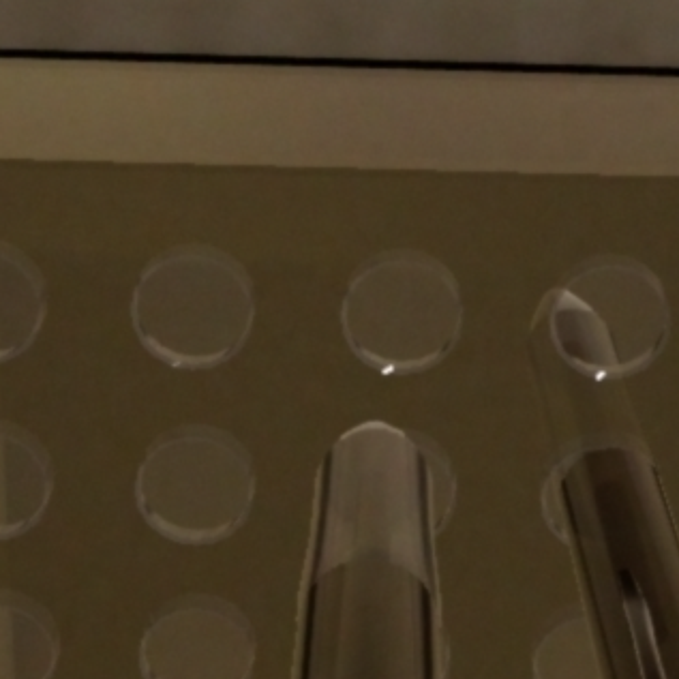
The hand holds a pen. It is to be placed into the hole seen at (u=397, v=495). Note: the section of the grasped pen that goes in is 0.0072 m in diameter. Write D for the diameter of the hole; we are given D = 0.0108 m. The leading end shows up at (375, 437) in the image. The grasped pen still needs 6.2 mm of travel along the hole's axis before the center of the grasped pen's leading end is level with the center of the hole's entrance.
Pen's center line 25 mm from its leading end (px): (372, 511)
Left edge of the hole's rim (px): (342, 493)
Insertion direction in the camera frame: [-0.02, -0.40, 0.91]
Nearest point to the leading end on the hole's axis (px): (396, 522)
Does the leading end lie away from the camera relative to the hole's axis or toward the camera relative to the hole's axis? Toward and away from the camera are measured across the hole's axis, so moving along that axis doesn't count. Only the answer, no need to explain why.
Toward
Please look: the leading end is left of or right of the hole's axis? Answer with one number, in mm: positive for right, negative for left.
-2.4
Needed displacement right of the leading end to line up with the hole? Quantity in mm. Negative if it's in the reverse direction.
2.4
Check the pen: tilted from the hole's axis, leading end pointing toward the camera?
No
